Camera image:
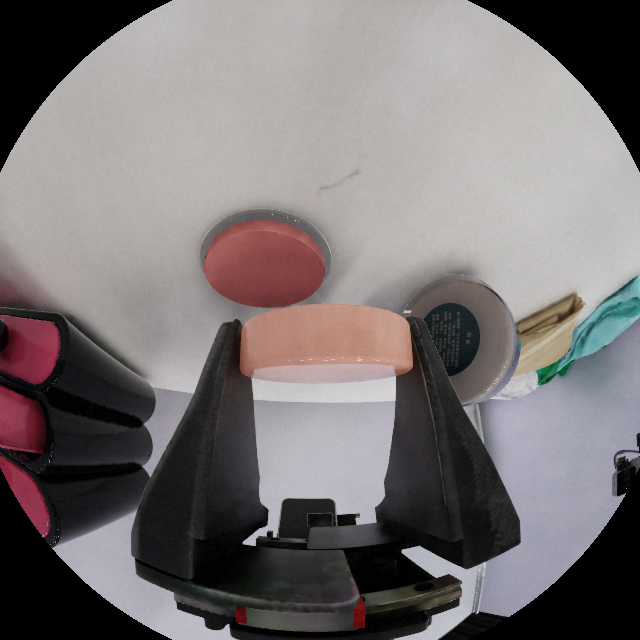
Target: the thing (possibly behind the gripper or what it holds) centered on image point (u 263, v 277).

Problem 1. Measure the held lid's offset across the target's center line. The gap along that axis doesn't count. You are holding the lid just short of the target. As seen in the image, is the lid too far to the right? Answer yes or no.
Yes
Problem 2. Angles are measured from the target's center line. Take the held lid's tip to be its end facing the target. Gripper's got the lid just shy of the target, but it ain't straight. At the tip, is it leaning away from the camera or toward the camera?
Toward
